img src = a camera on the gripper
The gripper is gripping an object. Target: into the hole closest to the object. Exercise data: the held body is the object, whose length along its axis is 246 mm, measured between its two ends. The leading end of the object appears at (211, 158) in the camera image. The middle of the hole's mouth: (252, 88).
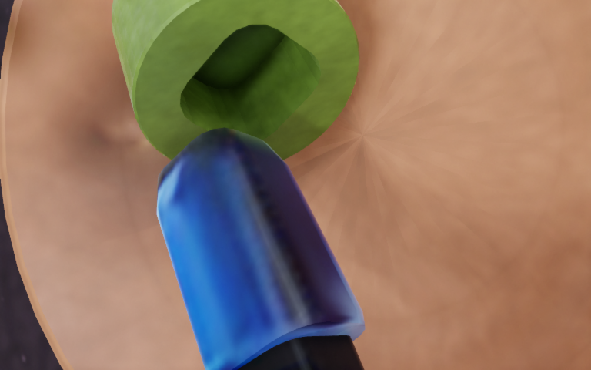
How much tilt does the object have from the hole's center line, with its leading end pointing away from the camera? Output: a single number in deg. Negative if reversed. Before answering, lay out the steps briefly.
Leading end at (211, 158)
30 mm back along its center line: (264, 288)
If it were straight, that would be at (254, 276)
The difference has a component of 17.6 px away from the camera
At about 3.17 px/mm, that's 17.6 / 3.17 = 5.6 mm
Its tail end leans asin(5.6 / 30) = 11° that way, so its leading end points towards the camera
=> -11

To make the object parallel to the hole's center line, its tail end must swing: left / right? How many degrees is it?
1 deg left
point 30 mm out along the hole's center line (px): (298, 184)
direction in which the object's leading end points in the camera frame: [-0.38, -0.79, 0.49]
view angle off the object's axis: 56 deg
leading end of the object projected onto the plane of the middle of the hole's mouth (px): (193, 110)
